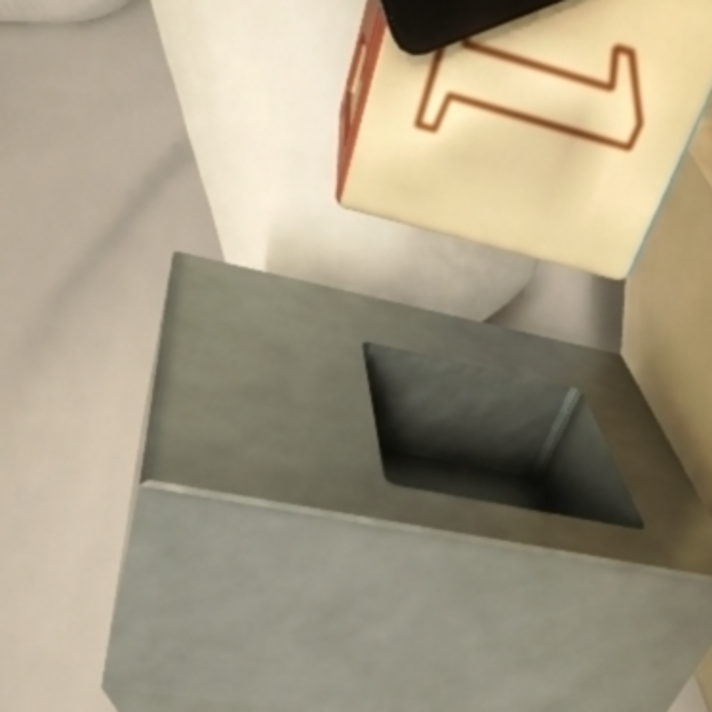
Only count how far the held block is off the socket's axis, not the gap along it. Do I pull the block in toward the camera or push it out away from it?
Push it out away from the camera, 15.0 mm.
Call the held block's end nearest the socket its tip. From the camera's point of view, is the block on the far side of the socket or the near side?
The near side
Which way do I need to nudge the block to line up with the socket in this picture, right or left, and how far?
Right, 13.2 mm
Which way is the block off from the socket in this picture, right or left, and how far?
Left, 13.2 mm
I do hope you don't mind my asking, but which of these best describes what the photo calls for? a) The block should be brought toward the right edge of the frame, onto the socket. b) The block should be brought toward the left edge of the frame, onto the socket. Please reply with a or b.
a
